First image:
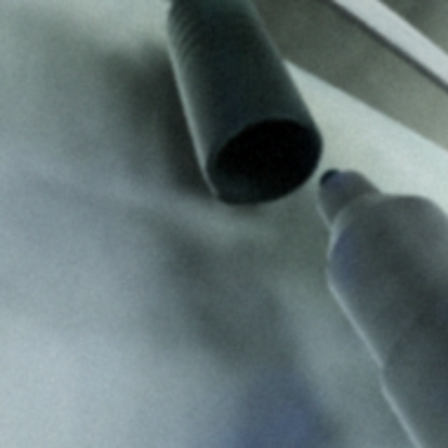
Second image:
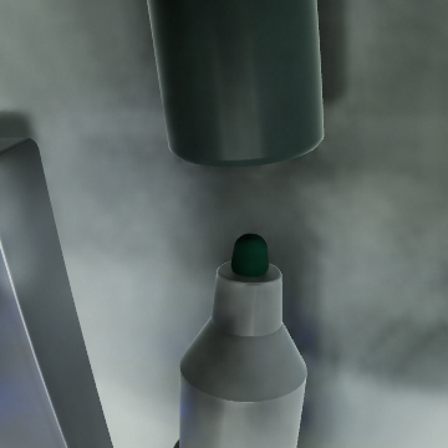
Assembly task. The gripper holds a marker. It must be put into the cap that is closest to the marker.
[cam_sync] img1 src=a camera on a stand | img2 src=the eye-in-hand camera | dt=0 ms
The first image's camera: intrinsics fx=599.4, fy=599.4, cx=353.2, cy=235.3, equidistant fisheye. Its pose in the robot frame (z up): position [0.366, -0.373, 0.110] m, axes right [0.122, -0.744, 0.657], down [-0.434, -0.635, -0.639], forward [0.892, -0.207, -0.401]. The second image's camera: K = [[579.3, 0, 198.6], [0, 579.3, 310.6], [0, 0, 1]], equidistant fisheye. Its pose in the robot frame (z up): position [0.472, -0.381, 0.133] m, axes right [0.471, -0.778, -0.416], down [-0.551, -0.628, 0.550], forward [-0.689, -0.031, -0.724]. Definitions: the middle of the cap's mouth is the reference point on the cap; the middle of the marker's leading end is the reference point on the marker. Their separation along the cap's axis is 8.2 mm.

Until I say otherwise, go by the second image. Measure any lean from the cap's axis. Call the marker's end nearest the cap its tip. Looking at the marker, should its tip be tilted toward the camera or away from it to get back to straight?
toward
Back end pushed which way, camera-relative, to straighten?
Away from the camera.
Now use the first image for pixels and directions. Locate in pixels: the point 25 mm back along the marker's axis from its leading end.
(431, 307)
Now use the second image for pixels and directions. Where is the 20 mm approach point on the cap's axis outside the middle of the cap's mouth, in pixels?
(258, 292)
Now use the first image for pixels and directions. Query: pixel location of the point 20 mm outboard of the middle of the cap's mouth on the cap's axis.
(313, 275)
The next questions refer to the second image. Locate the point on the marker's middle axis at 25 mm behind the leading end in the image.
(238, 426)
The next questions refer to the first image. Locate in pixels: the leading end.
(328, 176)
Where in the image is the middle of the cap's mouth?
(267, 162)
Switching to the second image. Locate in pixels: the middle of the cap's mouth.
(246, 140)
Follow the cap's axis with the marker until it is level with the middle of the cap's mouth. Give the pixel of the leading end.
(245, 161)
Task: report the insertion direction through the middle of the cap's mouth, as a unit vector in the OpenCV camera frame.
[-0.12, -0.82, -0.56]
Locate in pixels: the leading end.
(251, 234)
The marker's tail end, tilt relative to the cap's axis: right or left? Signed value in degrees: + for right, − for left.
-7
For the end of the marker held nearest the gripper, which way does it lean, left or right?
left
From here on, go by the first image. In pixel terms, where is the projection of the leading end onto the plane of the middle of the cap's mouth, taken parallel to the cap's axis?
(308, 136)
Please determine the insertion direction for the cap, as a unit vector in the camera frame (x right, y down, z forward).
[-0.36, -0.74, 0.57]
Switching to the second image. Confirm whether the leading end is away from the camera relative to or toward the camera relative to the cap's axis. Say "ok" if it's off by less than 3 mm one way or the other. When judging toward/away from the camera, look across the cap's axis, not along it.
Toward
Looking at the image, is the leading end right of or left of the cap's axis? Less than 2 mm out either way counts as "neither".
neither
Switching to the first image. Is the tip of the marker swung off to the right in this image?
No.
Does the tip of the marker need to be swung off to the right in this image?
Yes.
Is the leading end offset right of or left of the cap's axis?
Right
